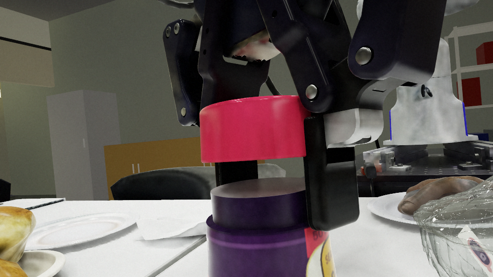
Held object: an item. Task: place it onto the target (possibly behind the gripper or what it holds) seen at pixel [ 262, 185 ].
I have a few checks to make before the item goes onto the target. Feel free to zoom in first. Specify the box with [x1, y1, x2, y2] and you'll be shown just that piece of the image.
[170, 50, 360, 240]
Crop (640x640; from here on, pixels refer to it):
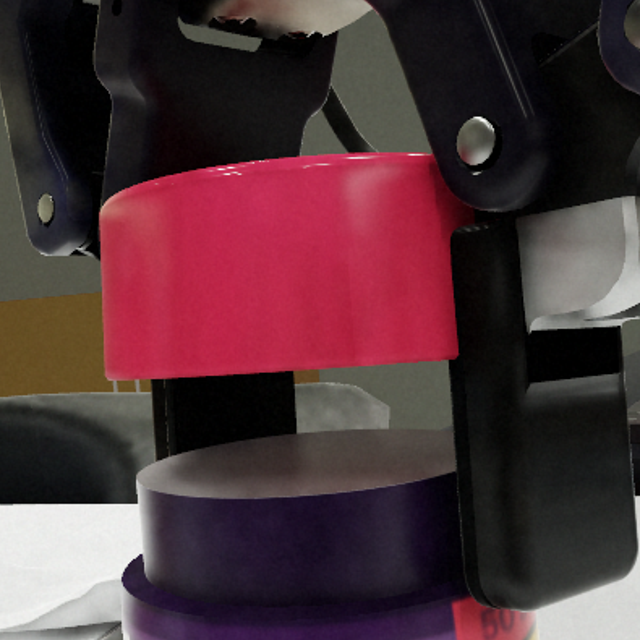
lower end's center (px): (320, 365)
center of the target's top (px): (313, 458)
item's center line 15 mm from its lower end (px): (311, 239)
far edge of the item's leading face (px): (318, 363)
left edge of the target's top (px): (137, 472)
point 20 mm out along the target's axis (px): (297, 290)
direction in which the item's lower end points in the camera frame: [0.07, 1.00, -0.06]
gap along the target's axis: 10.9 mm
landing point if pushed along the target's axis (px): (329, 457)

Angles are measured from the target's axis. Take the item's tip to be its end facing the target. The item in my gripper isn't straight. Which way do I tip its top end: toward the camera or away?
Toward the camera.

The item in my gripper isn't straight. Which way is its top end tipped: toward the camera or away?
Away from the camera.

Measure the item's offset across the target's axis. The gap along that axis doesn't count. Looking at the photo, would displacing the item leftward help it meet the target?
Yes

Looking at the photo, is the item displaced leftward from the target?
No

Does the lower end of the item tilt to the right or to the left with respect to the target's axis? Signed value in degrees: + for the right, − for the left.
-1
